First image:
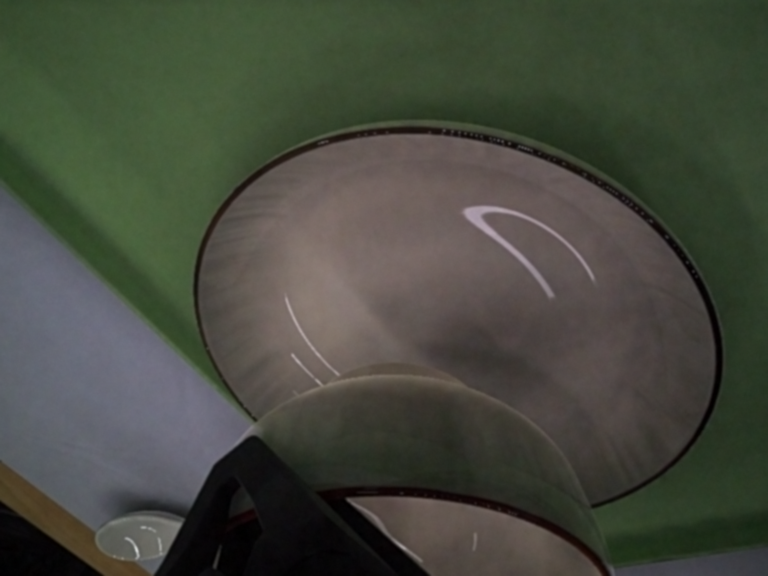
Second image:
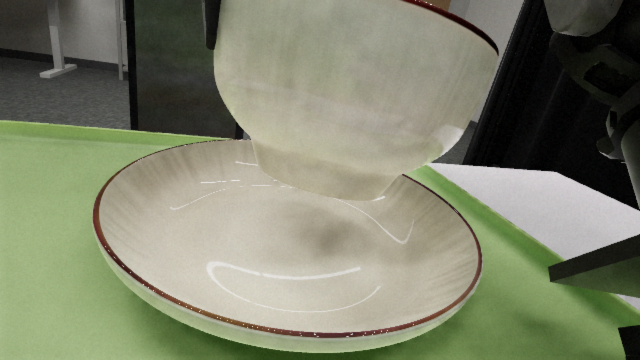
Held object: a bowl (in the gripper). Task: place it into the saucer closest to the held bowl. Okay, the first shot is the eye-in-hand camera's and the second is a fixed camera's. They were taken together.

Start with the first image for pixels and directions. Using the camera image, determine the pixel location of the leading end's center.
[398, 418]
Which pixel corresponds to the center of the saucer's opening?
[436, 367]
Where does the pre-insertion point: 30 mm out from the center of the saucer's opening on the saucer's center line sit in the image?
[418, 435]
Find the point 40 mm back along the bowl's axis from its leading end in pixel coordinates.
[392, 525]
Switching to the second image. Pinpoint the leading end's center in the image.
[319, 178]
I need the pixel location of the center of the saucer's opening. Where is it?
[300, 194]
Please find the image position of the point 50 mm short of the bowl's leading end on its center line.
[346, 69]
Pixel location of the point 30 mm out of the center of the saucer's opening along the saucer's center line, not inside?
[309, 139]
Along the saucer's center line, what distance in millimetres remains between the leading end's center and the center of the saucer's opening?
16.0 mm
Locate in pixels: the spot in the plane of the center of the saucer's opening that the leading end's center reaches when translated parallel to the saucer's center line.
[313, 209]
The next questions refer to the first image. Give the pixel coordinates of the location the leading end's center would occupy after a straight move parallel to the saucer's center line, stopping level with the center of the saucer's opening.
[408, 384]
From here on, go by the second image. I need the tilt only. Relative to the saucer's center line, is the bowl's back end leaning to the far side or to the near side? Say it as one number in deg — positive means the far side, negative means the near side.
10
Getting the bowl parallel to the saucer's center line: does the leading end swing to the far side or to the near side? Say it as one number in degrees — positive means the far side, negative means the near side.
10
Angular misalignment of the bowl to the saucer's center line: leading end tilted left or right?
Left
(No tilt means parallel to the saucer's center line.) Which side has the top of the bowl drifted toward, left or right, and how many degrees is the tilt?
Right, 4°
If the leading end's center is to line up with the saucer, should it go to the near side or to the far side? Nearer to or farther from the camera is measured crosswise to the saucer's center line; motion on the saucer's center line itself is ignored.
Far side
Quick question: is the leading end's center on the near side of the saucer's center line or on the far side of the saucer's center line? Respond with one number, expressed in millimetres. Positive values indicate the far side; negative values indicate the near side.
-12.9
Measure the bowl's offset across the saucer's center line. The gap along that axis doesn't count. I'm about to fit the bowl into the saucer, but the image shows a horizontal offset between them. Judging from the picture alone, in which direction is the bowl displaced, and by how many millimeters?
Right, 7.7 mm.
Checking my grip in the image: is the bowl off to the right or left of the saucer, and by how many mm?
Right, 7.7 mm
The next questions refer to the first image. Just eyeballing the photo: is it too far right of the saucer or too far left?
It's too far left.
